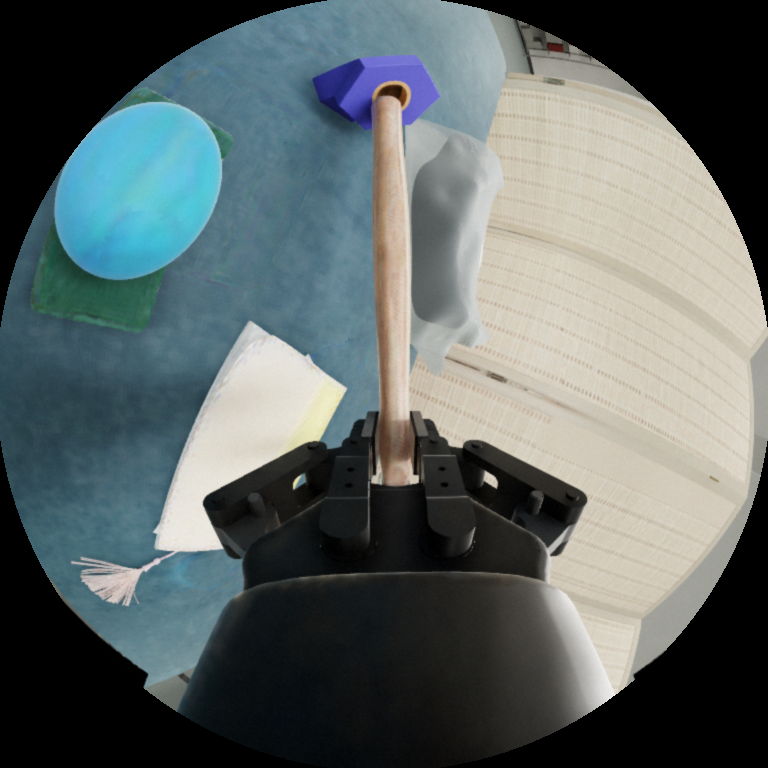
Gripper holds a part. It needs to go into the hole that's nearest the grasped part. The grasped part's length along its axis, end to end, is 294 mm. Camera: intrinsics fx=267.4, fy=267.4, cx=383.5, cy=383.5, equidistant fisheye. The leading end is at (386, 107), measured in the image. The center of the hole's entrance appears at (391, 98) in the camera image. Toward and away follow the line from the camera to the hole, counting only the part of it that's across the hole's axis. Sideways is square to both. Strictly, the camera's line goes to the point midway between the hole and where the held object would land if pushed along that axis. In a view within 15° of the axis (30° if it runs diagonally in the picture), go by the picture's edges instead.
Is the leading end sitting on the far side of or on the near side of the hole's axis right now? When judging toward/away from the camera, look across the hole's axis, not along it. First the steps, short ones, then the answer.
Leading end at (386, 107), hole at (391, 98)
Gap along the axis ≈ 2.3 mm
Pushed straight in, it lands at (385, 105)
Its miss has a component of 4.6 px to the far side
Scale that way ≈ 0.93 px/mm
Offset = 4.6 / 0.93 = 4.9 mm
Final answer: Far side

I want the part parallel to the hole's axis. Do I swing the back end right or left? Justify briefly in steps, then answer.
Leading end at (386, 107)
50 mm back along its center line: (388, 150)
If it were straight, that would be at (407, 148)
The difference has a component of 17.9 px left
At about 1.53 px/mm, that's 17.9 / 1.53 = 11.7 mm
Its back end leans asin(11.7 / 50) = 14° that way, so its leading end points right
Final answer: Right
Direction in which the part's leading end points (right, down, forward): [-0.02, -0.99, -0.14]
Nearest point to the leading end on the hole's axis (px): (392, 100)
